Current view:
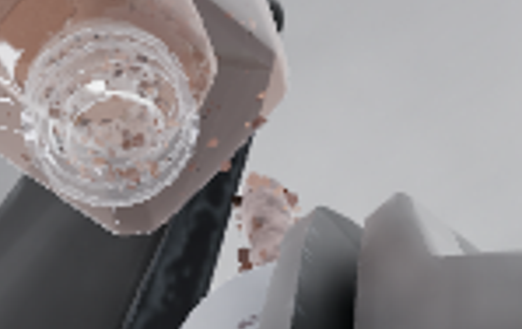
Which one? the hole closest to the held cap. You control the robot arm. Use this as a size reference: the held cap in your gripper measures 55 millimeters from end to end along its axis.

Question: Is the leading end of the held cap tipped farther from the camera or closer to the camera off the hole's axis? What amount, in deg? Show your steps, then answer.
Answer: If it were straight, the held cap would be seen about 30° from end-on
It's seen about 24° from end-on
Its back end leans 30 - 24 = 6° closer to the camera, so its leading end points farther from the camera
=> 6° farther

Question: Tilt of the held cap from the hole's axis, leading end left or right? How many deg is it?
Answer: 5° right

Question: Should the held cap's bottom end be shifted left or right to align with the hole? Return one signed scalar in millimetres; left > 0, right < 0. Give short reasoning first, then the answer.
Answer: Leading end at (260, 191), hole at (116, 141)
Gap along the axis ≈ 7.2 mm
Pushed straight in, it lands at (240, 144)
Its miss has a component of 115.4 px right
Scale that way ≈ 14.44 px/mm
Offset = 115.4 / 14.44 = 8.0 mm
=> 8.0

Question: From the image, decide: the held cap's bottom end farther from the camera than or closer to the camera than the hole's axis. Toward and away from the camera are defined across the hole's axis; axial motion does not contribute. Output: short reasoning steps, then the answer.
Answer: Leading end at (260, 191), hole at (116, 141)
Gap along the axis ≈ 7.2 mm
Pushed straight in, it lands at (240, 144)
Its miss has a component of 44.5 px farther from the camera
Scale that way ≈ 12.57 px/mm
Offset = 44.5 / 12.57 = 3.5 mm
=> Farther

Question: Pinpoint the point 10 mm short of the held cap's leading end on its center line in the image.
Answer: (272, 254)

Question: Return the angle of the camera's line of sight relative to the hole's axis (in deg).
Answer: 28

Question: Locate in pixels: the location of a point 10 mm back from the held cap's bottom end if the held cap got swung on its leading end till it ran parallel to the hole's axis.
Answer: (291, 263)
